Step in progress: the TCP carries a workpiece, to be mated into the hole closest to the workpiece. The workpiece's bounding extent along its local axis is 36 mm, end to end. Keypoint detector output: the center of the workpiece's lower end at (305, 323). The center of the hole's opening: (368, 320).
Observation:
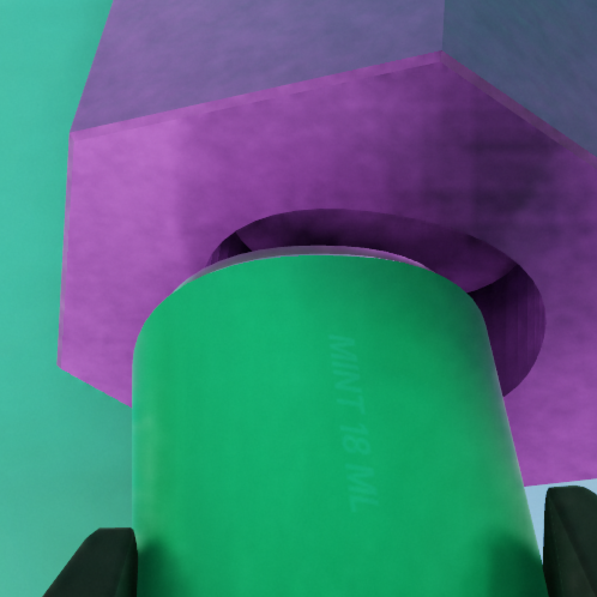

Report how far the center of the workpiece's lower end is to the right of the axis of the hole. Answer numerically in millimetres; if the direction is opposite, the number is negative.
-5.7
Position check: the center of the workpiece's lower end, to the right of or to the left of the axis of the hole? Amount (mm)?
left, 5.7 mm
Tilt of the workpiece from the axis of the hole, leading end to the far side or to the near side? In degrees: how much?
far side, 1°
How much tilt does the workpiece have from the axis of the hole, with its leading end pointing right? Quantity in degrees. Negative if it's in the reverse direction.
-11
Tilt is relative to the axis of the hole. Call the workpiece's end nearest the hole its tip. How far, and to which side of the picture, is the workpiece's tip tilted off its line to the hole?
11° to the left
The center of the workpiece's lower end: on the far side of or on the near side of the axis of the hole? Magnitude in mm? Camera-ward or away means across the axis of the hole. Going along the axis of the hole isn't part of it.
near side, 2.8 mm
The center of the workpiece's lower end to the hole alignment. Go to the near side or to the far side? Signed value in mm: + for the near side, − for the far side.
-2.8
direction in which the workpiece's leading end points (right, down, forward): [-0.06, -0.62, 0.78]
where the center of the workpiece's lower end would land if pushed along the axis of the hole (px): (309, 292)
